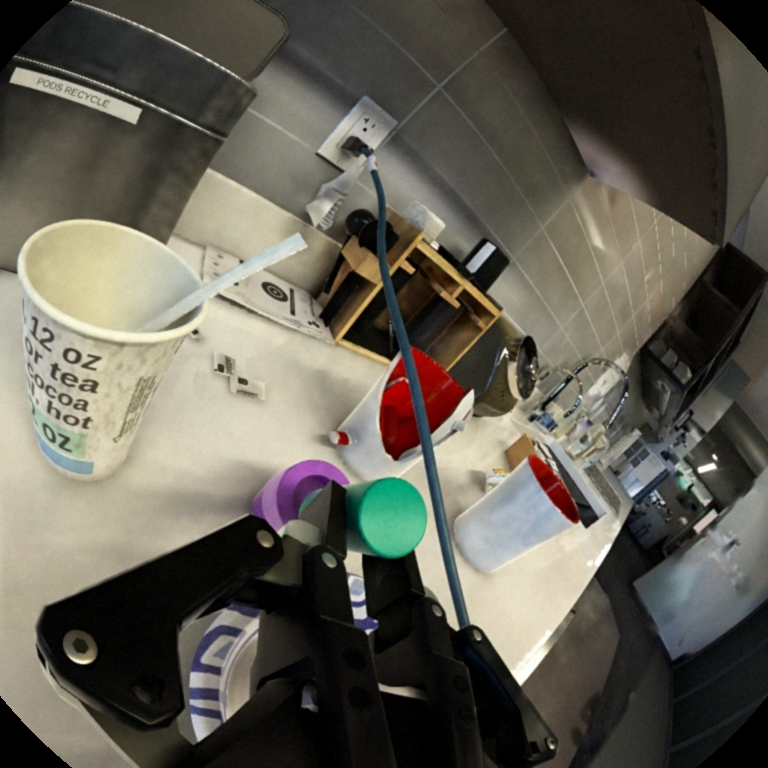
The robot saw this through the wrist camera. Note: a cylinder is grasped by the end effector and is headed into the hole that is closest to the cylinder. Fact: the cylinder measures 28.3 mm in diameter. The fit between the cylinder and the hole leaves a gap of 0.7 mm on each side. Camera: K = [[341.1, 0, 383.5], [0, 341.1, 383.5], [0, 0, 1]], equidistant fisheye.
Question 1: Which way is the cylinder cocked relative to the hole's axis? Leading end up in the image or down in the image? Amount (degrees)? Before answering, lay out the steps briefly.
Leading end at (325, 517)
50 mm back along its center line: (379, 517)
If it were straight, that would be at (378, 514)
The difference has a component of 3.4 px down in the image
At about 2.7 px/mm, that's 3.4 / 2.7 = 1.3 mm
Its back end leans asin(1.3 / 50) = 1° that way, so its leading end points up in the image
Final answer: up, 1°
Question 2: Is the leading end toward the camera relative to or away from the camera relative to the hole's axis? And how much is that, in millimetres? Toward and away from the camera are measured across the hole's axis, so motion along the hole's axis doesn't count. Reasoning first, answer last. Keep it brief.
Leading end at (325, 517), hole at (317, 500)
Gap along the axis ≈ 21.4 mm
Pushed straight in, it lands at (310, 517)
Its miss has a component of 8.2 px toward the camera
Scale that way ≈ 1.7 px/mm
Offset = 8.2 / 1.7 = 4.8 mm
Final answer: toward, 4.8 mm
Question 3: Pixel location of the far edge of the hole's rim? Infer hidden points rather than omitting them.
(341, 499)
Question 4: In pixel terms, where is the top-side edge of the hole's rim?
(314, 474)
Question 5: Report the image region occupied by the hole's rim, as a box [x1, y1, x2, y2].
[291, 474, 341, 527]
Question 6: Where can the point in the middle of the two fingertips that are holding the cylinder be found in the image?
(356, 522)
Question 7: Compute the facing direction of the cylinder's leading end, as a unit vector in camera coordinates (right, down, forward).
[-0.53, 0.33, 0.78]
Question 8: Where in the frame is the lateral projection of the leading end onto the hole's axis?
(332, 498)
